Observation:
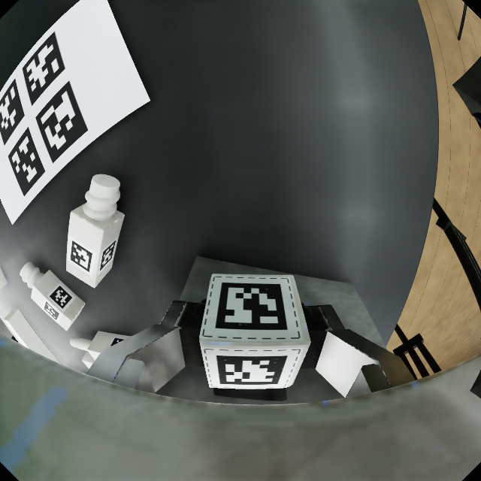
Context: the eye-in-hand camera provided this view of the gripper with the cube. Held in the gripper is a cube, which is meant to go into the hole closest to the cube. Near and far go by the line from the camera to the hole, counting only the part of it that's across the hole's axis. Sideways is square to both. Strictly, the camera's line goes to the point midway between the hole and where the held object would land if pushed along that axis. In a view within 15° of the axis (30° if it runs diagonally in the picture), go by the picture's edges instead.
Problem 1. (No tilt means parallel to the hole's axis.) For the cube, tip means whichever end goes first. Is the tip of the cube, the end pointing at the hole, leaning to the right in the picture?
Yes
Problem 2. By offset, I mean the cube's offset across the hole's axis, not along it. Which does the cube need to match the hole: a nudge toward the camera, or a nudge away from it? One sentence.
It needs a nudge away from the camera.
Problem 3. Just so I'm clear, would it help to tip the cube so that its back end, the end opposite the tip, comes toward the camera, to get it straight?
No
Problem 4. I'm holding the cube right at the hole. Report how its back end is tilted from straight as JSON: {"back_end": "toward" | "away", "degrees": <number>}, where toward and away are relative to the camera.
{"back_end": "toward", "degrees": 6}
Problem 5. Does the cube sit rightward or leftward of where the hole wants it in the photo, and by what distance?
Leftward, 3 mm
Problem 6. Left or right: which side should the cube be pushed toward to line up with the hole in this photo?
right
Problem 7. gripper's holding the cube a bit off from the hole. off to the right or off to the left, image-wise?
to the left
